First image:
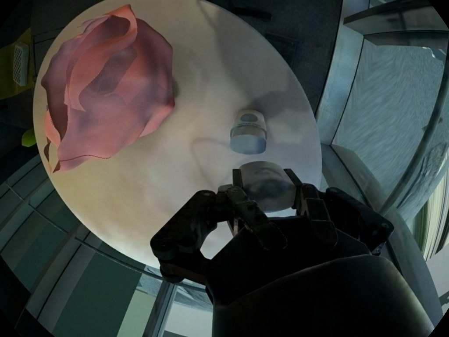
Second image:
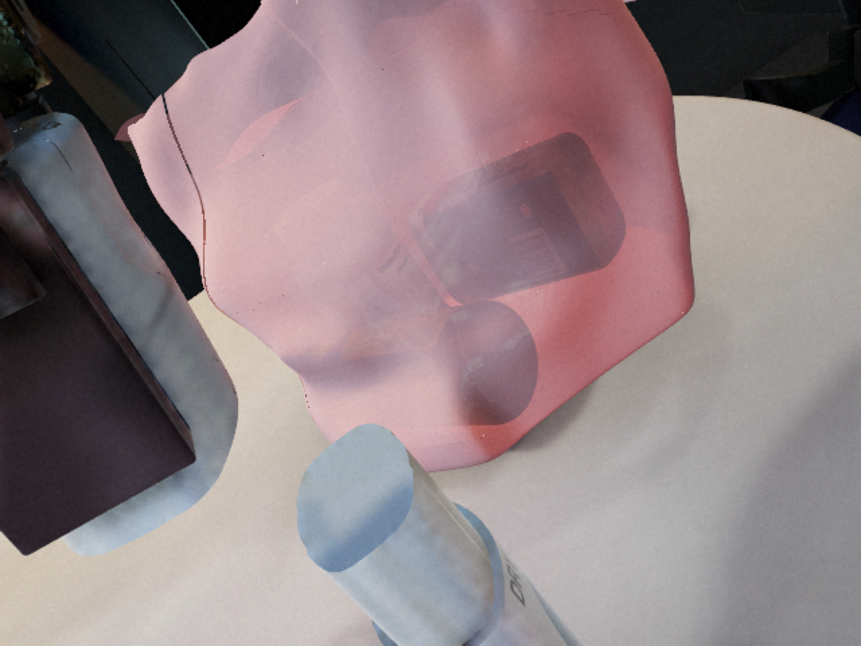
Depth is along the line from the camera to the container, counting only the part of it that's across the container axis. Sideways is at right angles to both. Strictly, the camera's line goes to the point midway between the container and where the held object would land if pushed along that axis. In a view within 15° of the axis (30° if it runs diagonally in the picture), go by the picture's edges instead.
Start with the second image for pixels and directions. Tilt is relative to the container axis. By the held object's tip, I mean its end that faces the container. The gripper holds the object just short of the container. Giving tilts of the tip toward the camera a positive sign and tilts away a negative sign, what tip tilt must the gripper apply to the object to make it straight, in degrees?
+9.1°
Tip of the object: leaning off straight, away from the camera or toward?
Away
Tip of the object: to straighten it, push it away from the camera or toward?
Toward
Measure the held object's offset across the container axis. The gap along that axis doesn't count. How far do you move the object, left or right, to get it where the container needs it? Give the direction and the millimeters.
17.6 mm right
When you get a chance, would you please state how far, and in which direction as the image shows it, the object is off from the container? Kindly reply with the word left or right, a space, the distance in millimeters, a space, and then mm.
left 17.6 mm
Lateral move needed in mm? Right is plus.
17.6 mm
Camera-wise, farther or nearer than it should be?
Nearer
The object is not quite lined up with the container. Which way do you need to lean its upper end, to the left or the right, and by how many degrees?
To the left, 10.0°
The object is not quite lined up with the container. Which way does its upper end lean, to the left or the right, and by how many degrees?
To the right, 10.0°
